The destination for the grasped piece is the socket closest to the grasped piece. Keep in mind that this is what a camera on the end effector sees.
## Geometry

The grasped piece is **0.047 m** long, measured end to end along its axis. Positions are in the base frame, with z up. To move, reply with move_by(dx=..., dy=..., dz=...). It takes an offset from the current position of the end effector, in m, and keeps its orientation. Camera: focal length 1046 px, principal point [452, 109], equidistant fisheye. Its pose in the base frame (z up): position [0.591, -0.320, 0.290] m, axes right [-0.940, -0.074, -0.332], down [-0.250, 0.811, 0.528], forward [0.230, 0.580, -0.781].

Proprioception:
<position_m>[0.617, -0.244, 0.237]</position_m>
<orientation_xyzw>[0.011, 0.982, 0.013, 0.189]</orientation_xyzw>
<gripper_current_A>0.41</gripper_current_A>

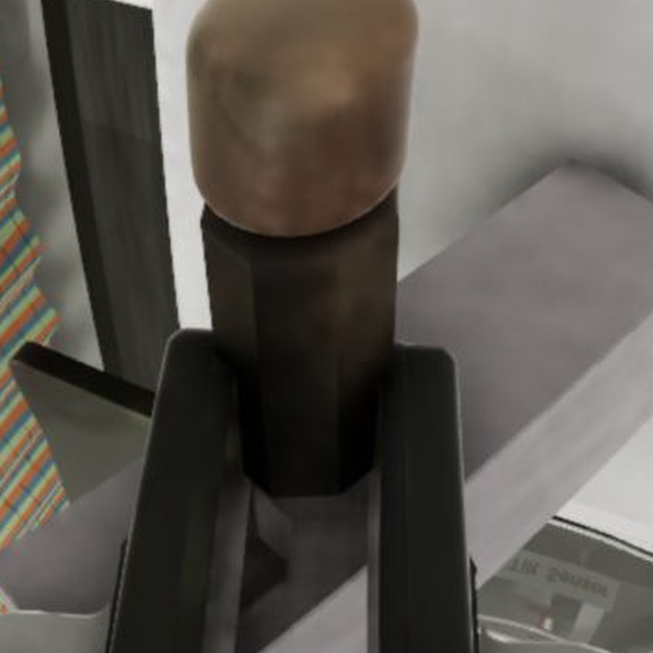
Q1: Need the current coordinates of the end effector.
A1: [0.617, -0.244, 0.237]
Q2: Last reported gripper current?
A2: 0.41 A
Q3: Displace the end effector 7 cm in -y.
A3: move_by(dx=0.000, dy=-0.070, dz=0.000)
